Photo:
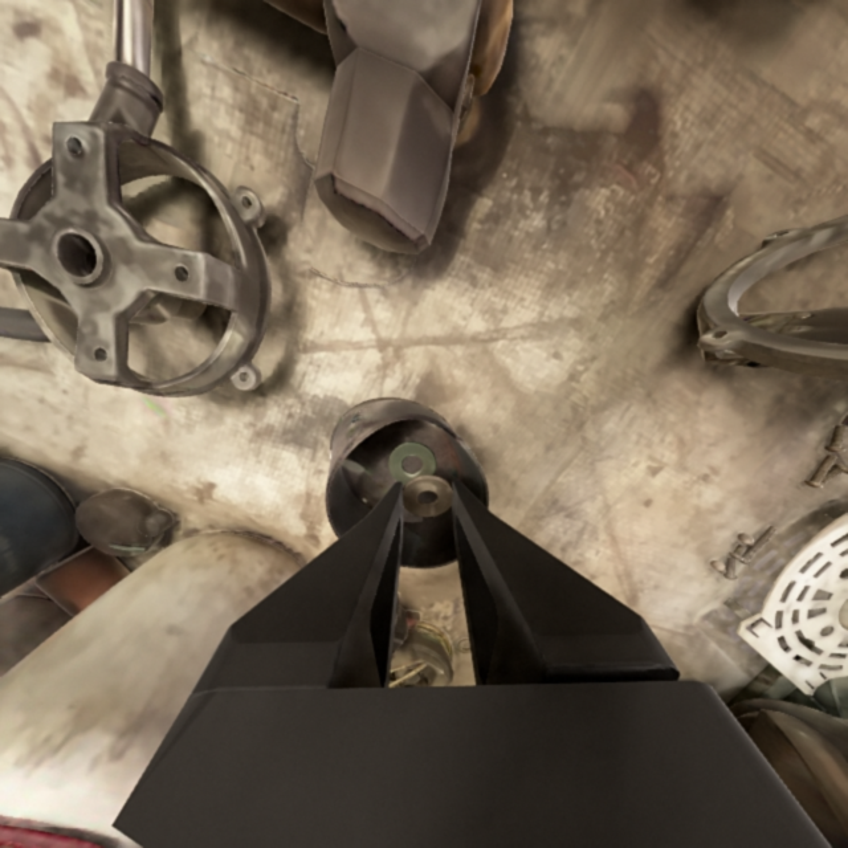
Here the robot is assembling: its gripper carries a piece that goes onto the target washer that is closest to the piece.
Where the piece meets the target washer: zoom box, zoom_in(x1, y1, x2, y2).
zoom_in(370, 410, 510, 550)
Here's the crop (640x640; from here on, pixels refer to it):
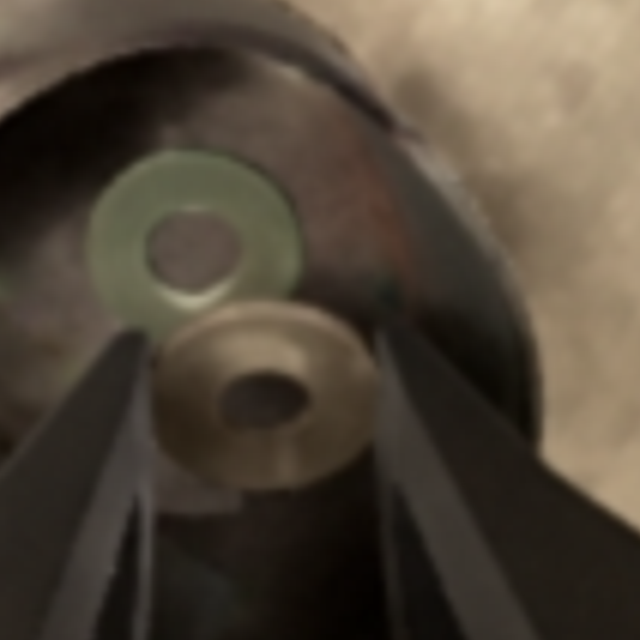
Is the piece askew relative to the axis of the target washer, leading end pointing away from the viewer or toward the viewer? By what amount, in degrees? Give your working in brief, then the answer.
If it were straight, the piece would be seen about 33° from end-on
It's seen about 45° from end-on
Its rear end leans 45 - 33 = 12° away from the viewer, so its leading end points toward the viewer
Final answer: toward, 12°
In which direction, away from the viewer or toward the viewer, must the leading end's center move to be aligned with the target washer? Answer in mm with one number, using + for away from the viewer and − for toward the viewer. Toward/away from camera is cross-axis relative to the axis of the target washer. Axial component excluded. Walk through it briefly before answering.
Leading end at [263, 391], target washer at [195, 253]
Gap along the axis ≈ 26.4 mm
Pushed straight on, it lands at [259, 269]
Its miss has a component of 13.4 px away from the viewer
Scale that way ≈ 7.55 px/mm
Offset = 13.4 / 7.55 = 1.8 mm
Final answer: -1.8
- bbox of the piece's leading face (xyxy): [144, 300, 382, 475]
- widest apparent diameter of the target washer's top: 220 px
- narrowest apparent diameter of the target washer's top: 199 px
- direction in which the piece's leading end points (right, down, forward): [-0.02, -0.49, 0.87]
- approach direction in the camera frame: [0.00, -0.29, 0.96]
